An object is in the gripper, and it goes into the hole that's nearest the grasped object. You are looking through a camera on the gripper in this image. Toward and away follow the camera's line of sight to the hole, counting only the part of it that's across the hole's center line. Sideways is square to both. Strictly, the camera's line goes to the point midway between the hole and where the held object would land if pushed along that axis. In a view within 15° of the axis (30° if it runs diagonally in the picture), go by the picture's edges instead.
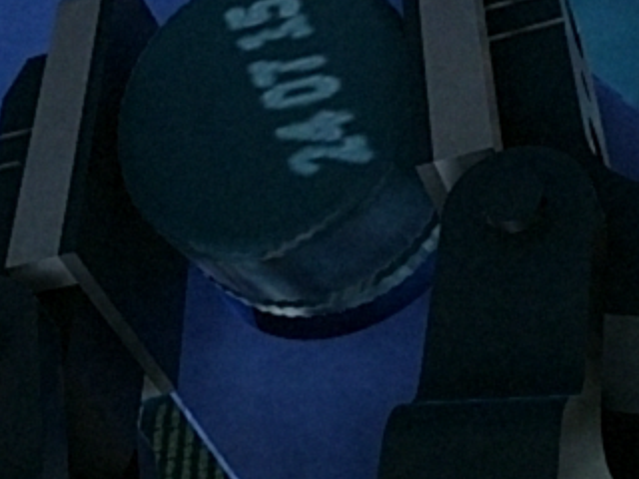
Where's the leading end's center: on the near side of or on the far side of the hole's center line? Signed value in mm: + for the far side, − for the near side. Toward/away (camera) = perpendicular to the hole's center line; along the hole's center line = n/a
-6.3
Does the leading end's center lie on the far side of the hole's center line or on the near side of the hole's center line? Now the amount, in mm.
6.3 mm to the near side
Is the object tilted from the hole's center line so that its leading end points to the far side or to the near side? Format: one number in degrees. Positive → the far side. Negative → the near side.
15
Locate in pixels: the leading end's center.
[321, 165]
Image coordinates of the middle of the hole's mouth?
[343, 196]
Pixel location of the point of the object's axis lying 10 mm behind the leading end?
[289, 129]
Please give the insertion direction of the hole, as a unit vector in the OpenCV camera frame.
[0.43, 0.62, 0.66]
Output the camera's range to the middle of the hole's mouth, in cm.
17.8 cm
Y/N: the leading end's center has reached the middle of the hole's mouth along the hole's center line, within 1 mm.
No
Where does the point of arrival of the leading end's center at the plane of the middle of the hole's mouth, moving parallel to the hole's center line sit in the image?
[374, 229]
